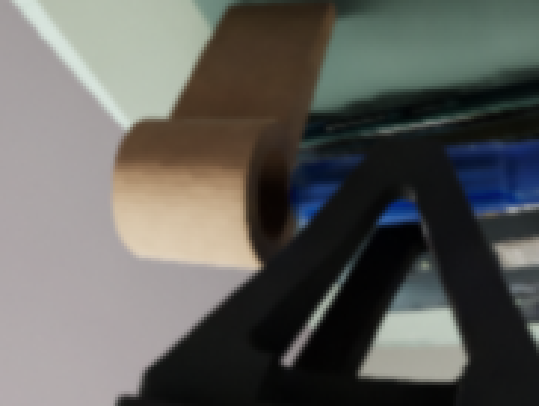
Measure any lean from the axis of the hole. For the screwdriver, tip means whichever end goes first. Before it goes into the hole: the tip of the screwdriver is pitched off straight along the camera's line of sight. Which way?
Toward the lens

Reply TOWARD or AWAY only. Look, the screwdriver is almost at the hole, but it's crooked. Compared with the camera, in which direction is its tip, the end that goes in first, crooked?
TOWARD

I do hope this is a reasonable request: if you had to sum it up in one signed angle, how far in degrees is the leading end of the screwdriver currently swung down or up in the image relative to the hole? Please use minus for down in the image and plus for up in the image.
-7°

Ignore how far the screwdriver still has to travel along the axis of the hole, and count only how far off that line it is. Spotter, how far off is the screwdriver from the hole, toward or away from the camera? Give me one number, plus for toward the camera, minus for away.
-4.7 mm

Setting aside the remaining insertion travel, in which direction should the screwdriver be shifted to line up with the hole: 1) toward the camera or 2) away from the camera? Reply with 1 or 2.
1
